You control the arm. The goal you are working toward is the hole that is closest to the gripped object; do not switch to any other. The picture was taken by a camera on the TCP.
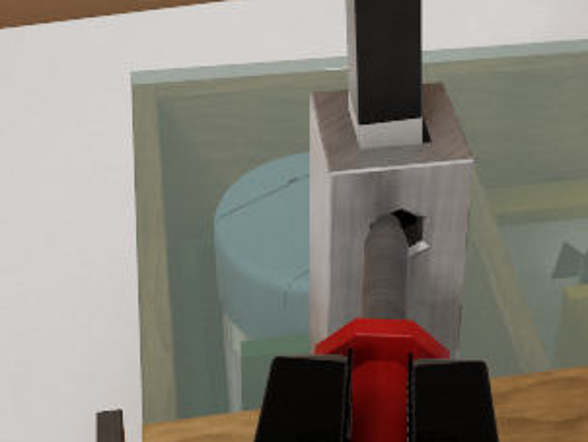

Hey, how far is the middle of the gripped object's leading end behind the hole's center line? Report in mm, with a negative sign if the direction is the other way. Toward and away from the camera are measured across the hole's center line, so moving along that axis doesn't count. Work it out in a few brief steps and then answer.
Leading end at (387, 222), hole at (399, 235)
Gap along the axis ≈ 0.9 mm
Pushed straight in, it lands at (385, 218)
Its miss has a component of 20.3 px toward the viewer
Scale that way ≈ 5.46 px/mm
Offset = 20.3 / 5.46 = 3.7 mm
Answer: -3.7
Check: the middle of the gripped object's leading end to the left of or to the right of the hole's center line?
left
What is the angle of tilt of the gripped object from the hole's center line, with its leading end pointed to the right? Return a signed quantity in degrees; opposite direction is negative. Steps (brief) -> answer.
Leading end at (387, 222)
30 mm back along its center line: (380, 385)
If it were straight, that would be at (432, 382)
The difference has a component of 51.0 px to the left
At about 8.49 px/mm, that's 51.0 / 8.49 = 6.0 mm
Its rear end leans asin(6.0 / 30) = 12° that way, so its leading end points to the right
Answer: 12
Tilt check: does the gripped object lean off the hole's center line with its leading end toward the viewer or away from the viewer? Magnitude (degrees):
away, 3 degrees
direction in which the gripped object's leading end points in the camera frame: [-0.03, -0.51, 0.86]
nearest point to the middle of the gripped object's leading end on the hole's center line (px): (400, 239)
